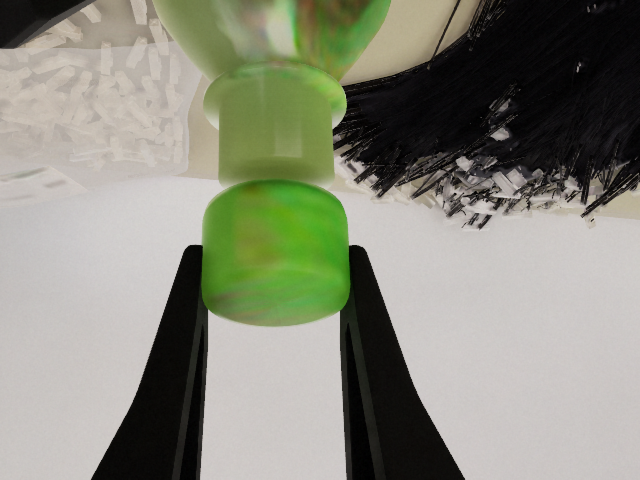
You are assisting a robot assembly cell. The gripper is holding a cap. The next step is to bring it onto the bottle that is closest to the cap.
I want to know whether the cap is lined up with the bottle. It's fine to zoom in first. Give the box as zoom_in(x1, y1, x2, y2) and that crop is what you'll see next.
zoom_in(120, 120, 360, 360)
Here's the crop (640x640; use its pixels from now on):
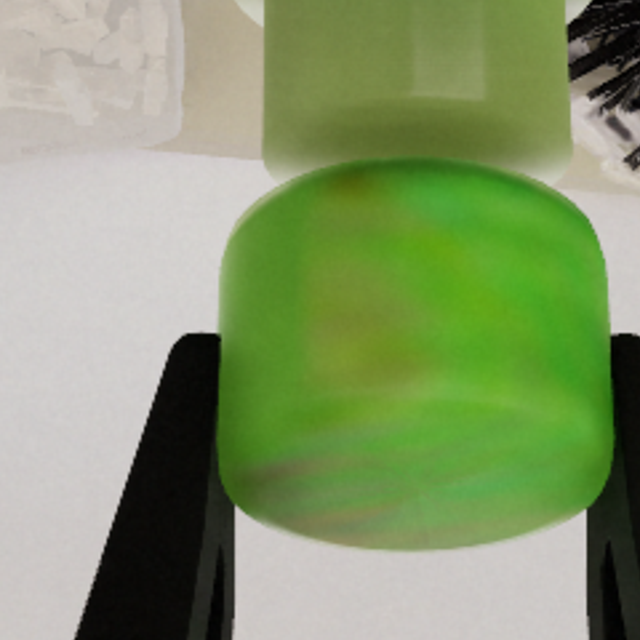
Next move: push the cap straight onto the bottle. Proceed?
Not yet. Tilt the cap's back end 10° away from the viewer, pivoting on its leading end. Move the cap 3.7 mm toward the viewer. Then slide it straight on.
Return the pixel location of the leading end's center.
(414, 264)
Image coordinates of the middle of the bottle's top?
(418, 160)
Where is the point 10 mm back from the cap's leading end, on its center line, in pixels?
(415, 376)
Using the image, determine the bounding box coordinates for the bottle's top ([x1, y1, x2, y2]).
[261, 87, 573, 221]
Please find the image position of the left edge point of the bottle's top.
(260, 160)
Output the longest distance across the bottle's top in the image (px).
311
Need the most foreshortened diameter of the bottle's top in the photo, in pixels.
133
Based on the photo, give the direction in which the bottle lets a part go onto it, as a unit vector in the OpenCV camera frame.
[-0.03, -0.94, 0.34]
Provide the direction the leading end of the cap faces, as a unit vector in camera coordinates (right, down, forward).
[-0.04, -0.87, 0.49]
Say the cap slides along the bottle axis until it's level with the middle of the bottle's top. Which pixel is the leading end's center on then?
(413, 180)
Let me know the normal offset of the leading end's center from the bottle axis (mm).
3.7
